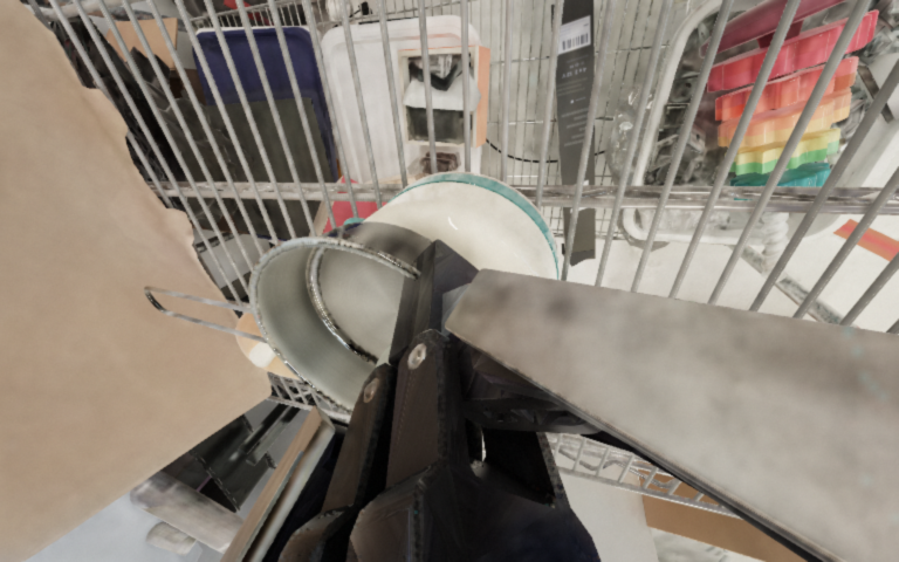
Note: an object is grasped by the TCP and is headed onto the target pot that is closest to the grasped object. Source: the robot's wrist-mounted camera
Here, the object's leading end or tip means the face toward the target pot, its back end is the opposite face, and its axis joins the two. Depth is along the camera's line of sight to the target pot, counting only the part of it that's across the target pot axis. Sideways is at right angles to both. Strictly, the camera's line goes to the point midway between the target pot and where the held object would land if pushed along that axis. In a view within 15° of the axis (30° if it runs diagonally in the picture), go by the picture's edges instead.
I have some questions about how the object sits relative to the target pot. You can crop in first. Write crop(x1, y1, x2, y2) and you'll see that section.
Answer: crop(160, 0, 640, 480)
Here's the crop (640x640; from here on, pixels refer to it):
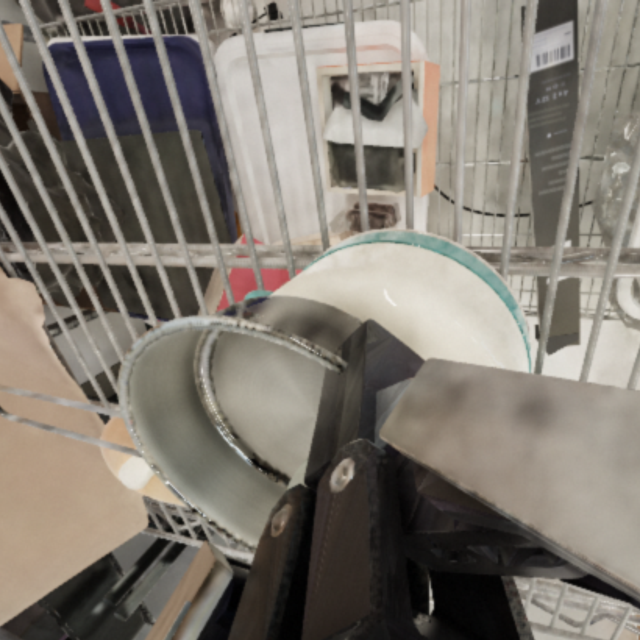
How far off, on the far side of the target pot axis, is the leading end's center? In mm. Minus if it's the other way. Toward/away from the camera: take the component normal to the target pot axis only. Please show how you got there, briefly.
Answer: Leading end at (316, 413), target pot at (364, 431)
Gap along the axis ≈ 14.0 mm
Pushed straight on, it lands at (332, 390)
Its miss has a component of 19.8 px towards the camera
Scale that way ≈ 1.94 px/mm
Offset = 19.8 / 1.94 = 10.2 mm
Final answer: -10.2
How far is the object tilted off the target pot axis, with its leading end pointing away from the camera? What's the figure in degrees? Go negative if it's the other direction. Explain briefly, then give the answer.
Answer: If it were straight, the object would be seen about 46° from end-on
It's seen about 49° from end-on
Its back end leans 49 - 46 = 3° away from the camera, so its leading end points towards the camera
Final answer: -3
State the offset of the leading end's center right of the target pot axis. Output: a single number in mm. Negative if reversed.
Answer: -18.3
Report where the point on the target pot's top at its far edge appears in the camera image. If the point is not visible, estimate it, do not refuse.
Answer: (319, 502)
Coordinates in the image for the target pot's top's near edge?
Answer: (435, 322)
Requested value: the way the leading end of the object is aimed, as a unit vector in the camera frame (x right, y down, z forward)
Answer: [0.30, -0.56, 0.78]
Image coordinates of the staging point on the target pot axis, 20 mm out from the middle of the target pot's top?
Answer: (346, 469)
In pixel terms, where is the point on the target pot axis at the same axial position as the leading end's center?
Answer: (352, 456)
